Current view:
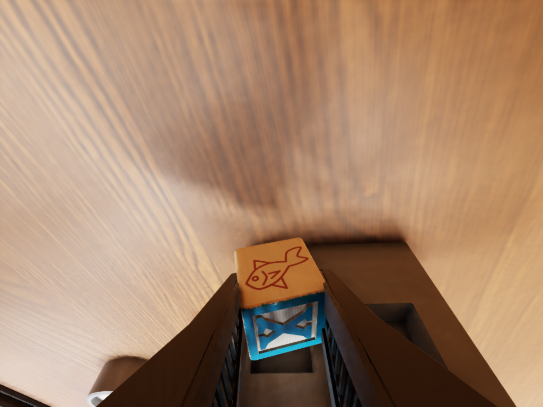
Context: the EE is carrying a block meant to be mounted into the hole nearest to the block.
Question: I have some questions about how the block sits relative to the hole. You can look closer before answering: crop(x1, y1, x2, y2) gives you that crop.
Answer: crop(180, 210, 370, 400)
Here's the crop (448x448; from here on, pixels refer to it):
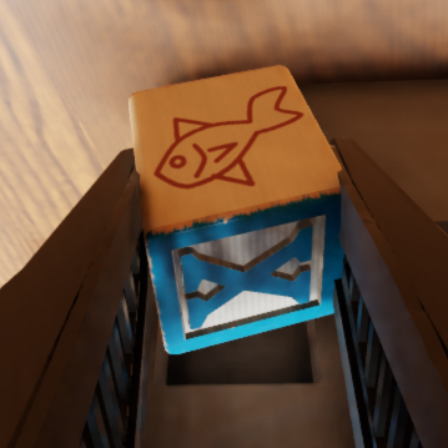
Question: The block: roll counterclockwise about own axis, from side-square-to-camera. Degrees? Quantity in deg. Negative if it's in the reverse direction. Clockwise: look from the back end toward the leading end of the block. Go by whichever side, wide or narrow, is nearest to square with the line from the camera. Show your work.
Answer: Across its leading end, its midline runs from [155, 271] to [312, 234]
Square to the camera, that would run from [155, 257] to [316, 248]
So it's rolled about 11° counterclockwise
=> 11
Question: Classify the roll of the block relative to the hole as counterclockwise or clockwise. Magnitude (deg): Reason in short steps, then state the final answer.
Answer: Across its leading end, its midline runs from [155, 271] to [312, 234]
Matched to the hole, that would run from [155, 254] to [316, 251]
So it's rolled about 13° counterclockwise
=> counterclockwise, 13 deg
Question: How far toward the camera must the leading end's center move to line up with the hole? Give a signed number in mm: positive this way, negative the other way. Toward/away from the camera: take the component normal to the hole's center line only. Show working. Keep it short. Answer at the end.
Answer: Leading end at [235, 252], hole at [235, 296]
Gap along the axis ≈ 20.3 mm
Pushed straight in, it lands at [239, 307]
Its miss has a component of 11.5 px toward the camera
Scale that way ≈ 5.04 px/mm
Offset = 11.5 / 5.04 = 2.3 mm
=> -2.3
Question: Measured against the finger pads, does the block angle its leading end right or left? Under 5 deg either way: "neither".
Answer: neither
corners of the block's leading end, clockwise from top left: [147, 204], [286, 174], [345, 313], [167, 359]
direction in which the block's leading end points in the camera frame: [0.06, 0.87, 0.49]
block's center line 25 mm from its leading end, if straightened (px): [230, 166]
